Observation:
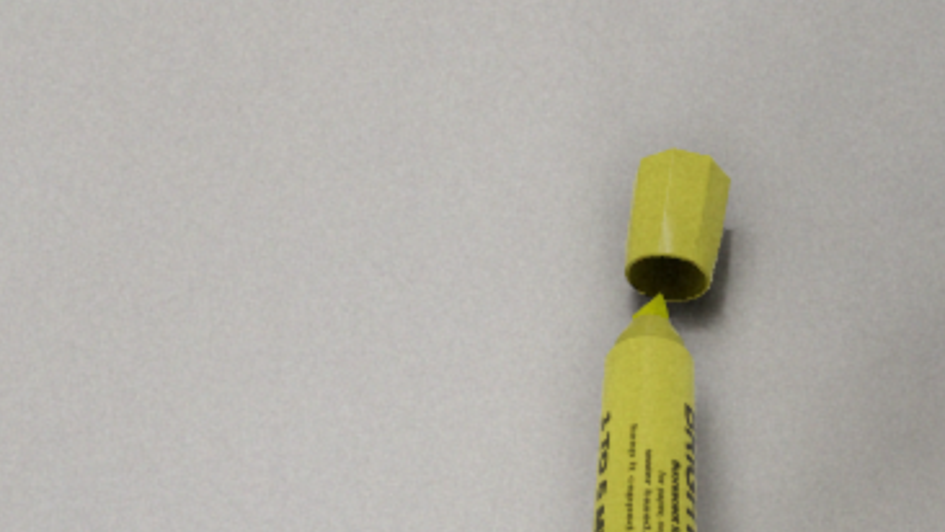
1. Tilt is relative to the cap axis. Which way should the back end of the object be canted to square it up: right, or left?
It should be canted left.

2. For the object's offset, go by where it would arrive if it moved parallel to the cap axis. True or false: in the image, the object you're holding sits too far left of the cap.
True

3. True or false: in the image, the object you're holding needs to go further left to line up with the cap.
False

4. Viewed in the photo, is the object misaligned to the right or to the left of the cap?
Left

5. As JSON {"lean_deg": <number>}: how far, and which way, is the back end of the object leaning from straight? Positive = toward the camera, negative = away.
{"lean_deg": 11}

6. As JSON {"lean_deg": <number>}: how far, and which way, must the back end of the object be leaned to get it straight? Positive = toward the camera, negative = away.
{"lean_deg": -11}

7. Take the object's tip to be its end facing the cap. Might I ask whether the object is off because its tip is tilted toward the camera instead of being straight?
No
